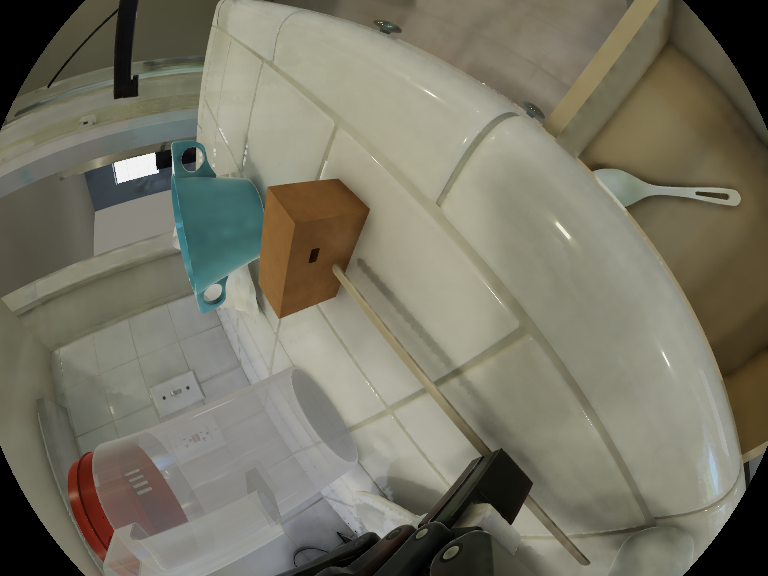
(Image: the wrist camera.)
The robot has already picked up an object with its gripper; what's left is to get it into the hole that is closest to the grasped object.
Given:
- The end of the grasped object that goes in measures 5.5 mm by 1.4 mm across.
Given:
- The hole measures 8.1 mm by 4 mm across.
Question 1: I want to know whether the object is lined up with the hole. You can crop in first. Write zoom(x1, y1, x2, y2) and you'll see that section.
zoom(290, 230, 390, 330)
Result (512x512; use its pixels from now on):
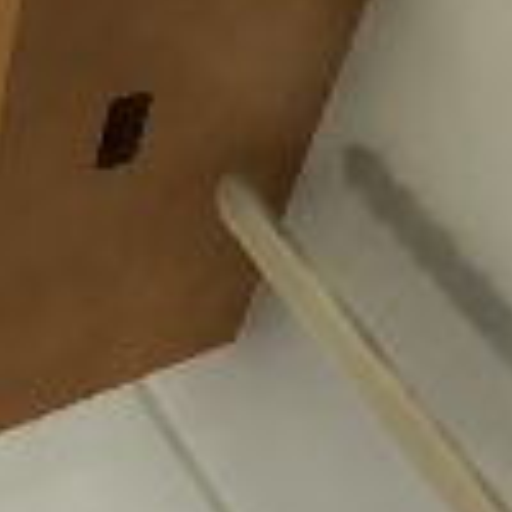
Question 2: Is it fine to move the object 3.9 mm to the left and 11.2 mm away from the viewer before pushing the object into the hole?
No. That move goes the wrong way. Turn the object 3° clockwise, as seen from its back end. Shift the object 3.9 mm to the left and 11.2 mm toward the viewer. Then push it straight in.
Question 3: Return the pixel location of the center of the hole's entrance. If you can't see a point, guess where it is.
(123, 131)
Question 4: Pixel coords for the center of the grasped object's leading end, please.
(224, 186)
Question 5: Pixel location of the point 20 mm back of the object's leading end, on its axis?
(358, 357)
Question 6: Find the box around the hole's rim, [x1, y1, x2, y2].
[95, 92, 151, 169]
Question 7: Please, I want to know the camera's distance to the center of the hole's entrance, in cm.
11.7 cm
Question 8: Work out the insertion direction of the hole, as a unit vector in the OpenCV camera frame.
[-0.61, -0.71, 0.35]
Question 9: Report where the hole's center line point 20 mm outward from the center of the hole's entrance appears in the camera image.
(260, 312)
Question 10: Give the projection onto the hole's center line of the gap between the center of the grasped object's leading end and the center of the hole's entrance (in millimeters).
3.2
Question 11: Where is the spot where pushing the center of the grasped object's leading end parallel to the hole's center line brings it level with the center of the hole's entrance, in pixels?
(204, 160)
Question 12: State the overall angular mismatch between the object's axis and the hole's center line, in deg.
1
